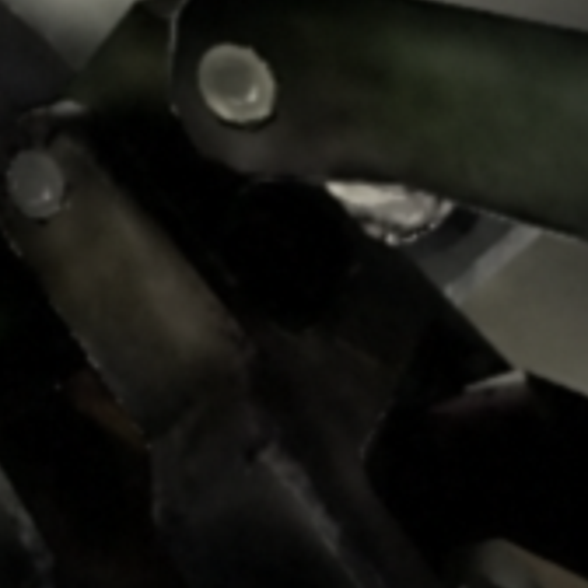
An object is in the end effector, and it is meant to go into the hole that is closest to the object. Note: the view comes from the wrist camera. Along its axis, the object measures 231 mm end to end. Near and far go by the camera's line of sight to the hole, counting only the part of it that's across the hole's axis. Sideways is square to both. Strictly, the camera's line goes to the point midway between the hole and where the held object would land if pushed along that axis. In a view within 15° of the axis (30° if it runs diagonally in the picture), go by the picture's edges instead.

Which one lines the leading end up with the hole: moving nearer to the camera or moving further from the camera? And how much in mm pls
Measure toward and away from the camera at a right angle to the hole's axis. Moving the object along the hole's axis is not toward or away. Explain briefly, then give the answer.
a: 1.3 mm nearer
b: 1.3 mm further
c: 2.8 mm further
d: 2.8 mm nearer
Leading end at (430, 206), hole at (438, 207)
Gap along the axis ≈ 12.2 mm
Pushed straight in, it lands at (451, 201)
Its miss has a component of 14.2 px nearer to the camera
Scale that way ≈ 4.99 px/mm
Offset = 14.2 / 4.99 = 2.8 mm
So: c
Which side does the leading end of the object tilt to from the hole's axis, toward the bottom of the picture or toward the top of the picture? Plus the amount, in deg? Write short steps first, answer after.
Leading end at (430, 206)
10 mm back along its center line: (397, 192)
If it were straight, that would be at (410, 211)
The difference has a component of 22.3 px toward the top of the picture
At about 6.35 px/mm, that's 22.3 / 6.35 = 3.5 mm
Its tail end leans asin(3.5 / 10) = 20° that way, so its leading end points toward the bottom of the picture
So: 20° down
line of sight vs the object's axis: 36°
